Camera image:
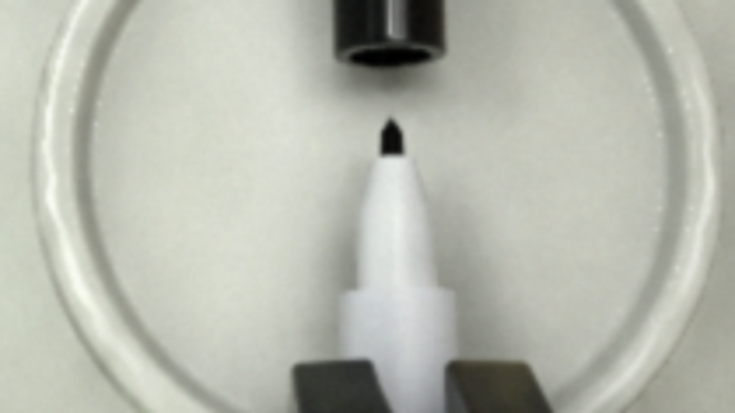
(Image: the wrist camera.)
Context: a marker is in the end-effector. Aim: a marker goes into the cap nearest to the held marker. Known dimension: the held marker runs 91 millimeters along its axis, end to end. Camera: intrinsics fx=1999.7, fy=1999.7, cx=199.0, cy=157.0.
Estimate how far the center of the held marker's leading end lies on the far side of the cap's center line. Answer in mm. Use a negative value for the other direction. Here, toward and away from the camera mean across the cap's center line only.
1.8

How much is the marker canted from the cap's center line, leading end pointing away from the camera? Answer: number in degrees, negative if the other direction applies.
1
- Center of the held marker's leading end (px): (390, 116)
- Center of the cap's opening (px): (390, 56)
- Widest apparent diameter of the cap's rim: 84 px
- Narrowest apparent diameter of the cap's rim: 19 px
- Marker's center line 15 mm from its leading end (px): (396, 282)
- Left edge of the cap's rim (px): (347, 57)
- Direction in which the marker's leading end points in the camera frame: [-0.01, -0.98, 0.20]
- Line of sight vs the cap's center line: 77°
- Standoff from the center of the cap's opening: 5.1 mm
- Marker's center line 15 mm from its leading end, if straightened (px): (395, 283)
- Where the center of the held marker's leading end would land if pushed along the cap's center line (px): (389, 61)
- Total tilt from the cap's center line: 1°
